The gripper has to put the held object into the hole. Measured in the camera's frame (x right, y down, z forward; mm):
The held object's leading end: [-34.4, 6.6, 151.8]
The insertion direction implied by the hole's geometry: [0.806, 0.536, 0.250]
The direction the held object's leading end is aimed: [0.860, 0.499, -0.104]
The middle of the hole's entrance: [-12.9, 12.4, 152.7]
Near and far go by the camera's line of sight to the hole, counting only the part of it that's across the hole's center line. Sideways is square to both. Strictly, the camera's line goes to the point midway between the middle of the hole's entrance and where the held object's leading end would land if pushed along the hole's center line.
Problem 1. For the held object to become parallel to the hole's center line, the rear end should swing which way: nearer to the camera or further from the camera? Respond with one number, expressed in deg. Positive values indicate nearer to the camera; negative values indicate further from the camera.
21
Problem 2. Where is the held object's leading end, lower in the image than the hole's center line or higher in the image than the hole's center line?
Lower
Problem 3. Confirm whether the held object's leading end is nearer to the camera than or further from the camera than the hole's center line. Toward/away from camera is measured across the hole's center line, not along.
Further
